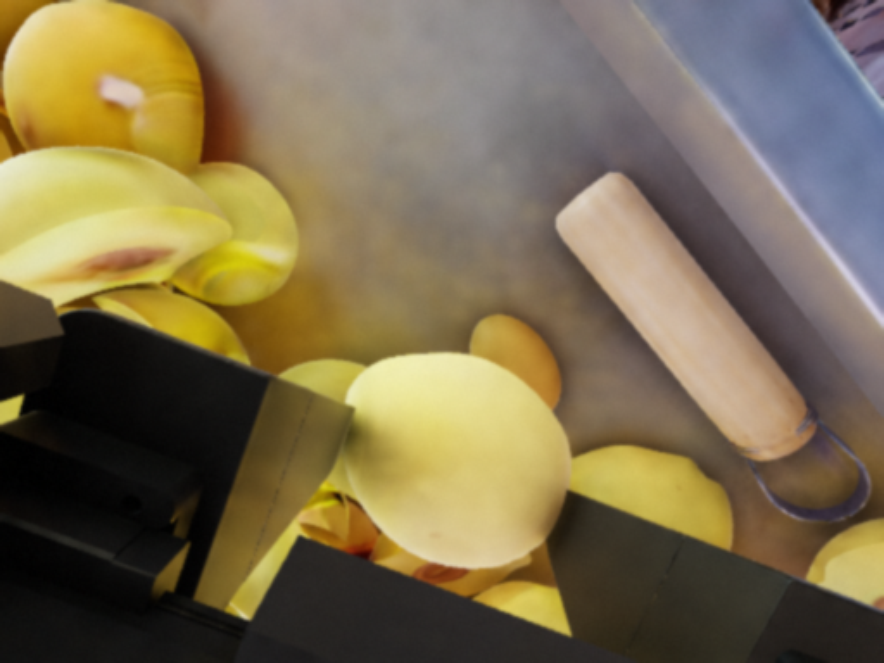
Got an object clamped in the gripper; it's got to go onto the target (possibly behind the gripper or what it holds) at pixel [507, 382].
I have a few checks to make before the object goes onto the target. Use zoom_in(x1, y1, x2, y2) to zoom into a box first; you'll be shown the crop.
zoom_in(230, 263, 630, 663)
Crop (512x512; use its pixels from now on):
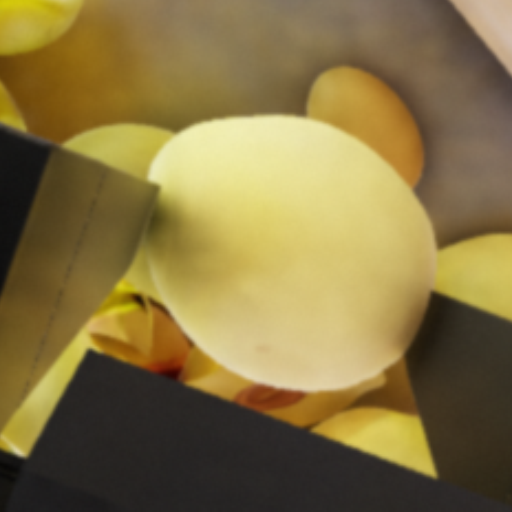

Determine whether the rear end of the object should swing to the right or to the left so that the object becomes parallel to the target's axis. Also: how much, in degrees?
Left, 12°

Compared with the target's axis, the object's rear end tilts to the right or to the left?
Right

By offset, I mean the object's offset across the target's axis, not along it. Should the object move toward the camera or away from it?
toward

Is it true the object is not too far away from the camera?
No

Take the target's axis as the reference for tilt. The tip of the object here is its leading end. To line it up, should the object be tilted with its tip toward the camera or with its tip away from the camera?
Tilt it 8° with its tip away from the camera.

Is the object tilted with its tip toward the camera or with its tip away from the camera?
It's tilted 8° with its tip toward the camera.
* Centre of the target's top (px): [355, 153]
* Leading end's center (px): [289, 238]
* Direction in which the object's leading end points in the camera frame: [0.15, -0.54, 0.83]
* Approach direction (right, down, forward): [0.30, -0.35, 0.89]
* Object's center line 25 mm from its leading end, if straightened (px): [252, 313]
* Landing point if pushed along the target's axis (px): [326, 165]
